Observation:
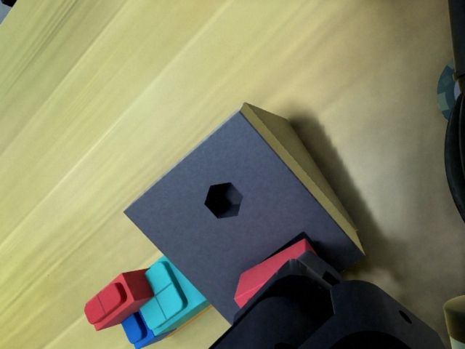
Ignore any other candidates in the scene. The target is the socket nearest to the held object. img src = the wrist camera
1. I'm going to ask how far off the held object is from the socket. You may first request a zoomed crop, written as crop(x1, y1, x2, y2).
crop(200, 190, 350, 340)
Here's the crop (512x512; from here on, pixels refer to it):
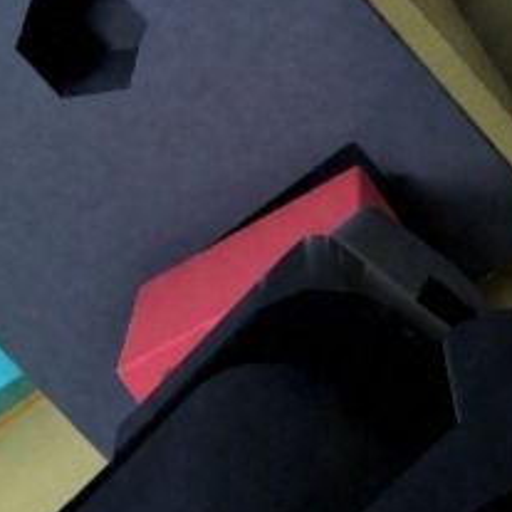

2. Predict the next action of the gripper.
Tilt the held object's back end 2.6° to the right, pivoting on its leading end. Turn it 6.5° anticlockwise, as seen from its back end. Shift the held object 0.11 cm to the right. Then guide it straight in.

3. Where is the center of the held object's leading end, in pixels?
(282, 278)

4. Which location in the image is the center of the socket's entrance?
(290, 266)

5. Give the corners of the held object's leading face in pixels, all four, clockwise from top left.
(137, 287), (359, 162), (431, 268), (208, 386)

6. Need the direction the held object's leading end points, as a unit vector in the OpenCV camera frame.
[0.15, -0.26, 0.95]

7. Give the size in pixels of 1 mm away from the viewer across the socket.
7.5

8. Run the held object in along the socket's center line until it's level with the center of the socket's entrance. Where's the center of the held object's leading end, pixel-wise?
(281, 269)

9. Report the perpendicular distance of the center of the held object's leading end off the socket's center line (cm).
0.11
